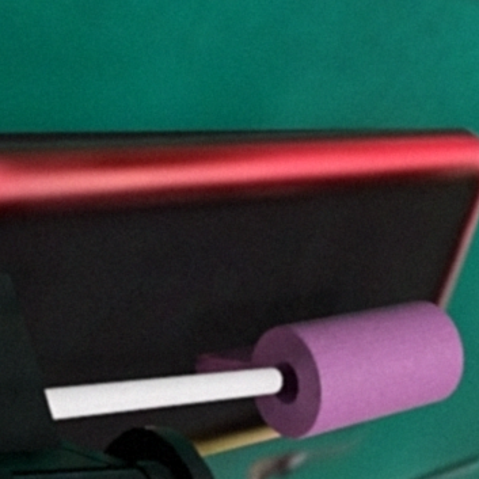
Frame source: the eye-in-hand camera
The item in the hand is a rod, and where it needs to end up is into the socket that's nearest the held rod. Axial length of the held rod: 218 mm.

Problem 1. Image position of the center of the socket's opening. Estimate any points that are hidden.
[284, 382]
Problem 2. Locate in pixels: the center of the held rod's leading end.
[274, 380]
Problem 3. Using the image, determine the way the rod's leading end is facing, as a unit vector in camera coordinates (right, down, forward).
[0.63, 0.12, 0.77]
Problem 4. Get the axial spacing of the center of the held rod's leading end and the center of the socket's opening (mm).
2.2 mm
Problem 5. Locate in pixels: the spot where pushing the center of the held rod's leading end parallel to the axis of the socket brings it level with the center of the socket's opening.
[283, 378]
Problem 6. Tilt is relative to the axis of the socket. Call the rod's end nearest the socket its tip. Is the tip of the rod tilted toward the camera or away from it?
away
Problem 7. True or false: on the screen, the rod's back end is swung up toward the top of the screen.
True
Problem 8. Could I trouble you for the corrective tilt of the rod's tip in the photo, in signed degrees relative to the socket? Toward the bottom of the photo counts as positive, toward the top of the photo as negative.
-4°
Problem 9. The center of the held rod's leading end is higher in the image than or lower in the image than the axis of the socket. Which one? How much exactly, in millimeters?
Higher, 0.9 mm
